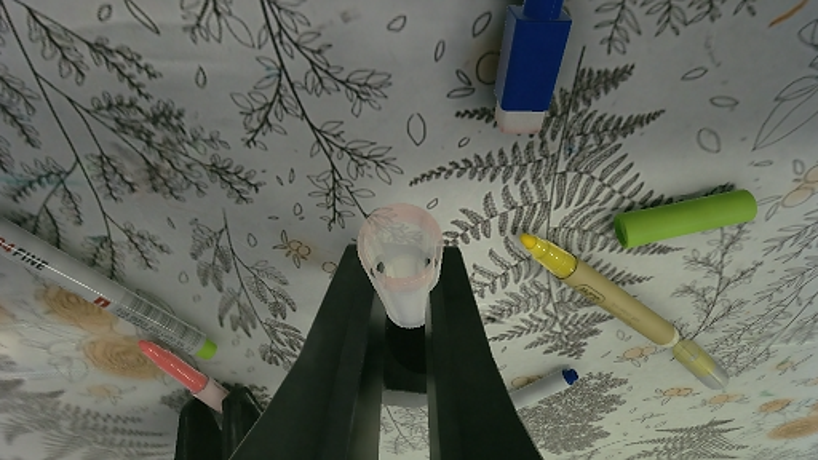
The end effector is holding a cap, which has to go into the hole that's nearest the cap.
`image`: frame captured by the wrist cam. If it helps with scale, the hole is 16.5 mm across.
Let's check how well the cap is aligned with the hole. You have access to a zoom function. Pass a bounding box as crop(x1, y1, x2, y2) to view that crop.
crop(300, 190, 500, 390)
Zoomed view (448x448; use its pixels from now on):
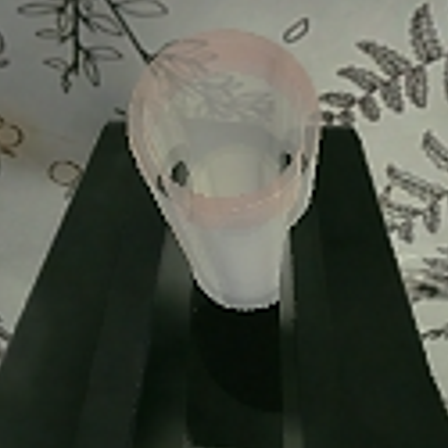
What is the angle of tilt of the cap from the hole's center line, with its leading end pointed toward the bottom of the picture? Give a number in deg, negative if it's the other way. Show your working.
Leading end at (246, 253)
30 mm back along its center line: (232, 168)
If it were straight, that would be at (321, 138)
The difference has a component of 32.7 px toward the bottom of the picture
At about 13.34 px/mm, that's 32.7 / 13.34 = 2.5 mm
Its rear end leans asin(2.5 / 30) = 5° that way, so its leading end points toward the top of the picture
Final answer: -5
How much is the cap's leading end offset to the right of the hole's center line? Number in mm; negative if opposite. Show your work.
Leading end at (246, 253), hole at (278, 324)
Gap along the axis ≈ 1.5 mm
Pushed straight in, it lands at (243, 257)
Its miss has a component of 34.3 px left
Scale that way ≈ 10.0 px/mm
Offset = 34.3 / 10.0 = 3.4 mm
Final answer: -3.4
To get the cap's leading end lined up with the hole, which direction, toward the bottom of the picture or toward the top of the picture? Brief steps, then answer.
Leading end at (246, 253), hole at (278, 324)
Gap along the axis ≈ 1.5 mm
Pushed straight in, it lands at (243, 257)
Its miss has a component of 65.4 px toward the top of the picture
Scale that way ≈ 10.1 px/mm
Offset = 65.4 / 10.1 = 6.5 mm
Final answer: Down
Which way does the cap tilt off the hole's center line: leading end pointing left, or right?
Right
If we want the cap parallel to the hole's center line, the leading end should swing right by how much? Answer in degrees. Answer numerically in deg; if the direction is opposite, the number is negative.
-12
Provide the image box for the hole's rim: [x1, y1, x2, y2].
[194, 242, 360, 412]
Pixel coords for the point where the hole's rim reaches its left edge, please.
(193, 321)
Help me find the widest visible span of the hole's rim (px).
174 px
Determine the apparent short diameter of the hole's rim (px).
163 px
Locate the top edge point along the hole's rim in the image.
(277, 241)
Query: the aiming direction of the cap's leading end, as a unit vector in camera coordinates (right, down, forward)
[0.03, 0.35, 0.94]
